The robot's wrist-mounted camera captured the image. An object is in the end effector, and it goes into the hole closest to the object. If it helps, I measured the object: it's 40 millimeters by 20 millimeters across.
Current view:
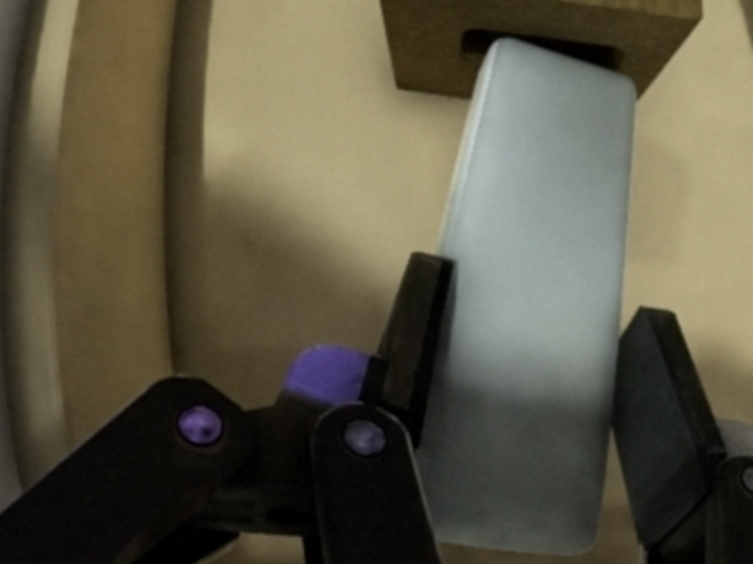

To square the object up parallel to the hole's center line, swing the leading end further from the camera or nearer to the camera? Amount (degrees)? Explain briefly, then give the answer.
If it were straight, the object would be seen about 66° from end-on
It's seen about 52° from end-on
Its tail end leans 66 - 52 = 14° nearer to the camera, so its leading end points further from the camera
Final answer: nearer, 14 degrees
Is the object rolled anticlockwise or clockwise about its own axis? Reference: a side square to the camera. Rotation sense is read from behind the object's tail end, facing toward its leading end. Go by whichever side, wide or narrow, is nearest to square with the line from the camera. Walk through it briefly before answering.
Across its leading end, its midline runs from (492, 49) to (622, 91)
Square to the camera, that would run from (489, 60) to (628, 81)
So it's rolled about 15° clockwise
Final answer: clockwise
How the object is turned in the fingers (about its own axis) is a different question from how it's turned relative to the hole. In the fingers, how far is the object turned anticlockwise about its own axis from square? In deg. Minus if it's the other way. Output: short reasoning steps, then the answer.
Across its leading end, its midline runs from (492, 49) to (622, 91)
Square in the fingers, that would run from (492, 49) to (622, 91)
So it's rolled about 0°
Final answer: 0
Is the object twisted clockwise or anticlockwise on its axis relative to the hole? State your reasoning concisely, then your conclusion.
Across its leading end, its midline runs from (492, 49) to (622, 91)
Matched to the hole, that would run from (490, 56) to (626, 85)
So it's rolled about 9° clockwise
Final answer: clockwise
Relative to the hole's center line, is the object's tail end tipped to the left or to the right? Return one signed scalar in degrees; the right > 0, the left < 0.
-4
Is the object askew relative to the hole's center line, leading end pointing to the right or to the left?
right
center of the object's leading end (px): (558, 71)
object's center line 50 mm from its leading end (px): (531, 247)
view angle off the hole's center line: 65 degrees
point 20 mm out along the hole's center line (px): (534, 127)
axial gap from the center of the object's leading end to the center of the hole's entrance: 3.9 mm
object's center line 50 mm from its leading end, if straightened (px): (545, 261)
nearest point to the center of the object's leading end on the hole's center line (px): (539, 70)
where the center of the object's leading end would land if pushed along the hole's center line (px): (559, 58)
